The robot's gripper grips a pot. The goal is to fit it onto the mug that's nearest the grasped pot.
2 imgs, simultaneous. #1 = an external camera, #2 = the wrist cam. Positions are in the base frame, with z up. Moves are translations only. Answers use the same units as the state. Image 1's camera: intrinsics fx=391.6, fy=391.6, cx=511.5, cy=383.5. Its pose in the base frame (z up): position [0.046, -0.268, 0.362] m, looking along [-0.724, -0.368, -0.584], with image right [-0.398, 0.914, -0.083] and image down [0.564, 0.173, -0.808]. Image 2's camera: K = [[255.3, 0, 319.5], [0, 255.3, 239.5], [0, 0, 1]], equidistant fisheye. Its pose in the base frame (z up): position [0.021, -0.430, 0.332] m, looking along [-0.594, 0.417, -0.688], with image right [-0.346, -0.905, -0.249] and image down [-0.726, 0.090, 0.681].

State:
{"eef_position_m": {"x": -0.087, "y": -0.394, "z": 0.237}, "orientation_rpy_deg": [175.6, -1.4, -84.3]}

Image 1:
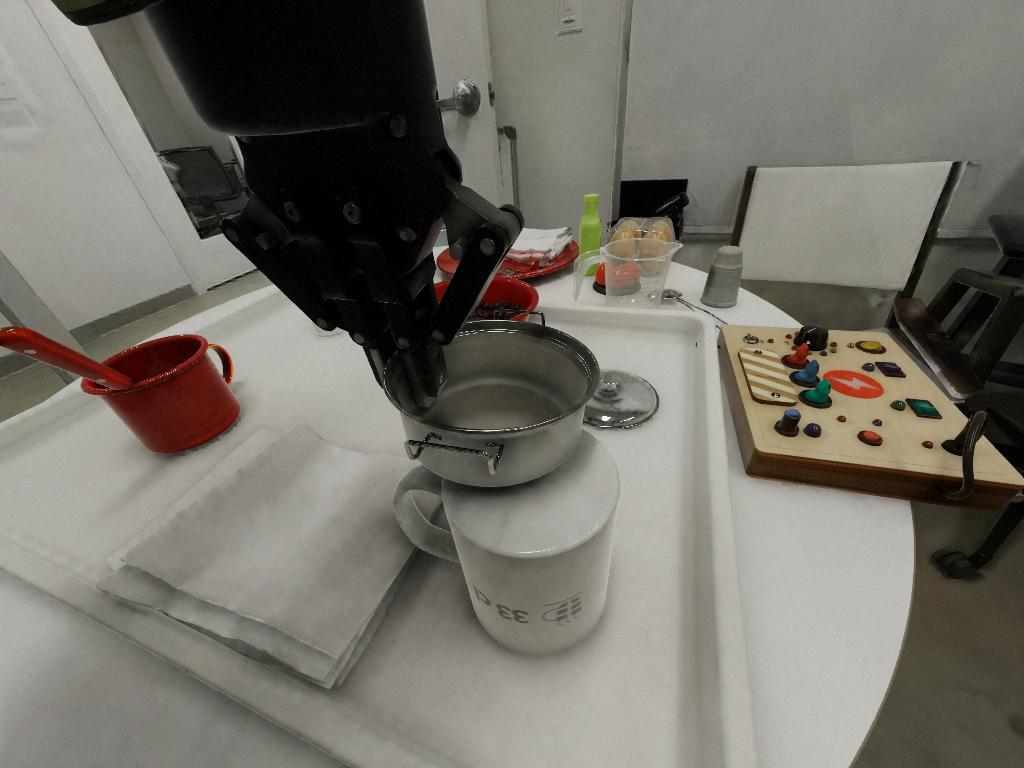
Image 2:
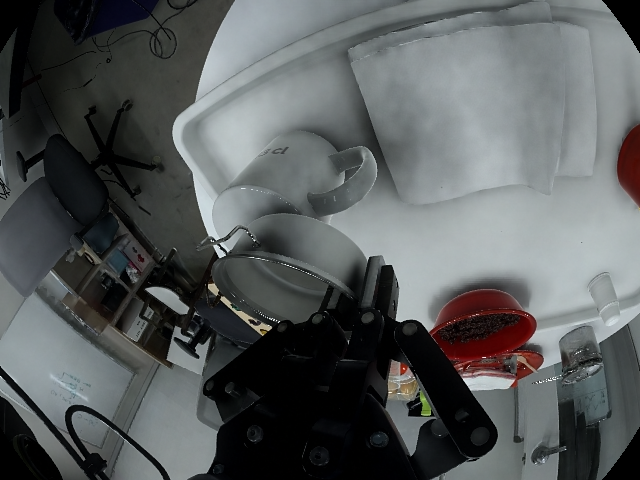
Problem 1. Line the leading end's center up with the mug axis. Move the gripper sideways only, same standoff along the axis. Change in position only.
{"x": 0.020, "y": 0.027, "z": 0.000}
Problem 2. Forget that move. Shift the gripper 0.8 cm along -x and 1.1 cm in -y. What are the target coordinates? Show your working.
Now at {"x": -0.087, "y": -0.394, "z": 0.237}
Move by {"x": -0.008, "y": -0.011, "z": 0.000}
x: -0.087 - 0.008 = -0.095
y: -0.394 - 0.011 = -0.405
z: 0.237 + 0.000 = 0.237
Final answer: {"x": -0.095, "y": -0.405, "z": 0.237}
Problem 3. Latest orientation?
[175.6, -1.4, -84.3]
